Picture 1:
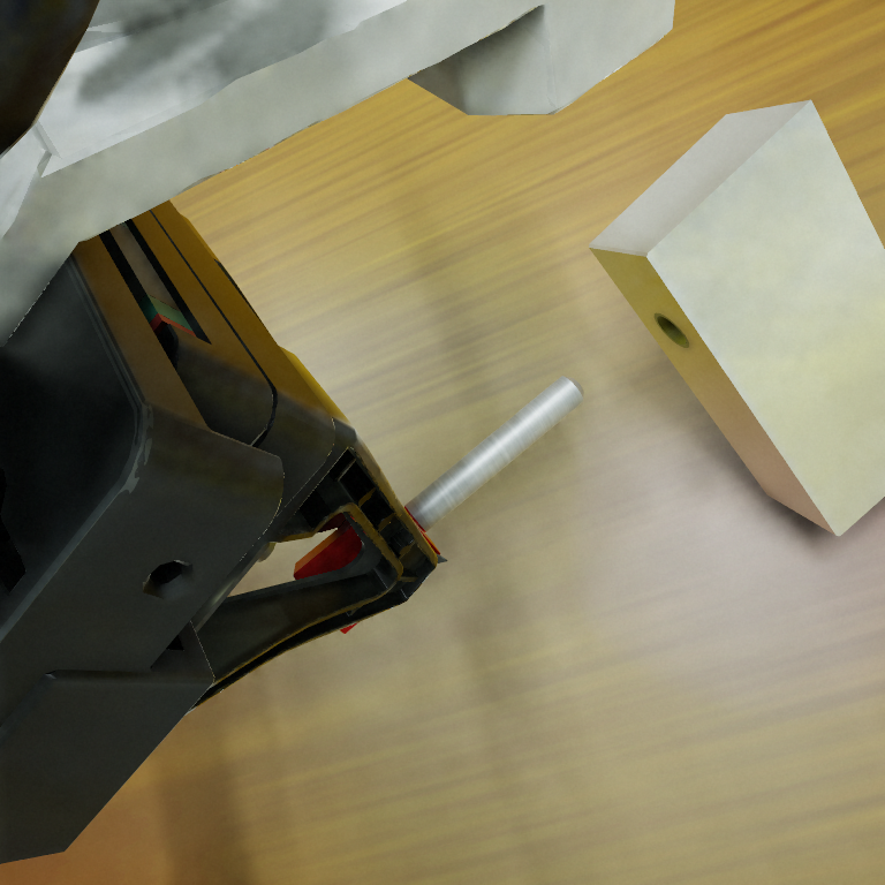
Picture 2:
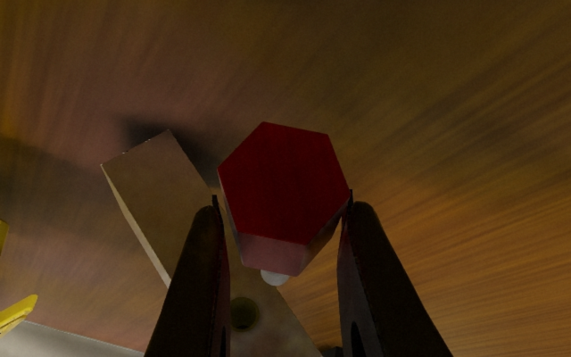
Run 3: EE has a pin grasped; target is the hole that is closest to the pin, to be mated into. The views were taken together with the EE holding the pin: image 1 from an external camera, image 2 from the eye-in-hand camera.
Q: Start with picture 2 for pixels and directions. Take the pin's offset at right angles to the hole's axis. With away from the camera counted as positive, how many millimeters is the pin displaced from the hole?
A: 6.0 mm

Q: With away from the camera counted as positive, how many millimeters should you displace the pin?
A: -6.0 mm

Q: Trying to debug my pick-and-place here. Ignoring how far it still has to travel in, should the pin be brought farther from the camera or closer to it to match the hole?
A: Closer

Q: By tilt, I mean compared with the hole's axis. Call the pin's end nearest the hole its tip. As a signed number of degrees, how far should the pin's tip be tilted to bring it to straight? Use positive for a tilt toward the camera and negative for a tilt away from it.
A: +9°

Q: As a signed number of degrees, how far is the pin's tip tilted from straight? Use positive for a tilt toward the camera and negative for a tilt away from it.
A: -9°

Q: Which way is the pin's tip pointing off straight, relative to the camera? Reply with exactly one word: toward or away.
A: away

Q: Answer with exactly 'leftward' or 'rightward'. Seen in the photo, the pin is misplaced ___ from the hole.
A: rightward

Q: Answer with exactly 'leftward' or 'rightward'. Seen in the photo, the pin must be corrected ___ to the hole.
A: leftward
